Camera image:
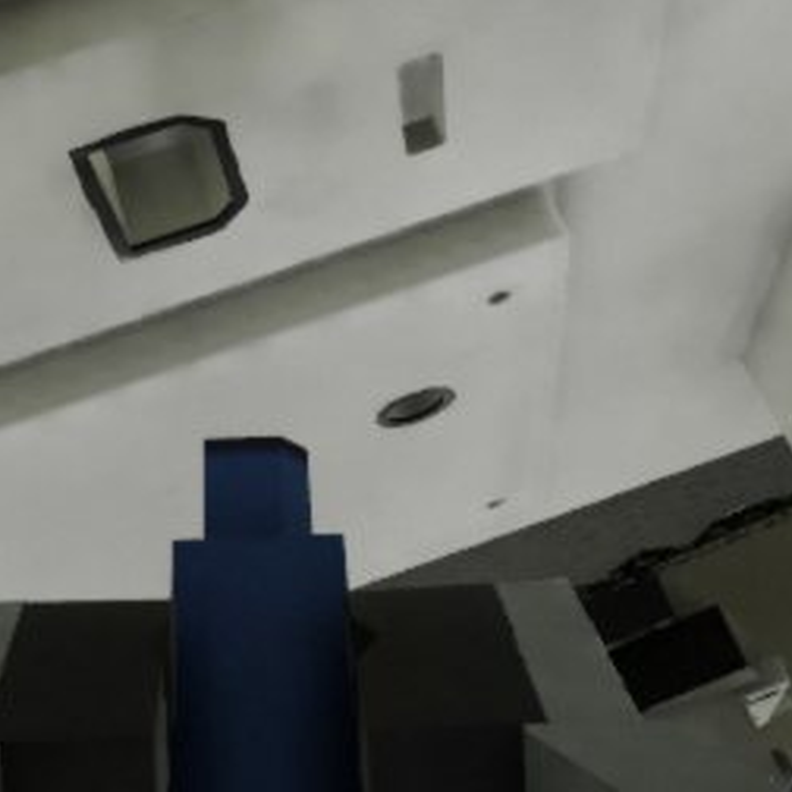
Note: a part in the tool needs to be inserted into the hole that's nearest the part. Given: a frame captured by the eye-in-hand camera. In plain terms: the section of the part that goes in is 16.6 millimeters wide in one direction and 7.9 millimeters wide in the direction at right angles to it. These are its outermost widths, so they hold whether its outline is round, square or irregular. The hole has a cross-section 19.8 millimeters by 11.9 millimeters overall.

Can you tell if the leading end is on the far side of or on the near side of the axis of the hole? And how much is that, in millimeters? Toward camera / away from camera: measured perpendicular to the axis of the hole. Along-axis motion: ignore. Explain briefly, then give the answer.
Leading end at x=258, y=491, hole at x=166, y=187
Gap along the axis ≈ 32.8 mm
Pushed straight in, it lands at x=163, y=163
Its miss has a component of 24.7 px to the near side
Scale that way ≈ 5.53 px/mm
Offset = 24.7 / 5.53 = 4.5 mm
Answer: Near side, 4.5 mm
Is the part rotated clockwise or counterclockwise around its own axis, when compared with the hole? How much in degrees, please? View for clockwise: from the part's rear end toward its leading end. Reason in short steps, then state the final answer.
Across its leading end, its midline runs from x=209, y=493 to x=307, y=489
Matched to the hole, that would run from x=210, y=496 to x=306, y=486
So it's rolled about 8° clockwise
Answer: Clockwise, 8°
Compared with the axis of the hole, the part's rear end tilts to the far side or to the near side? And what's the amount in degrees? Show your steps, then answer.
If it were straight, the part would be seen about 71° from end-on
It's seen about 62° from end-on
Its rear end leans 71 - 62 = 9° to the near side, so its leading end points to the far side
Answer: Near side, 9°
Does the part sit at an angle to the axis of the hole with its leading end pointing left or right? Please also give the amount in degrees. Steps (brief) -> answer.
Leading end at x=258, y=491
10 mm back along its center line: x=262, y=620
If it were straight, that would be at x=296, y=621
The difference has a component of 31.8 px left
At about 13.46 px/mm, that's 31.8 / 13.46 = 2.4 mm
Its rear end leans asin(2.4 / 10) = 14° that way, so its leading end points right
Answer: Right, 14°
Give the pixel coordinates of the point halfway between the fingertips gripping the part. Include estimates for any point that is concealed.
x=263, y=684
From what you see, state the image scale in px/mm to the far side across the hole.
5.4
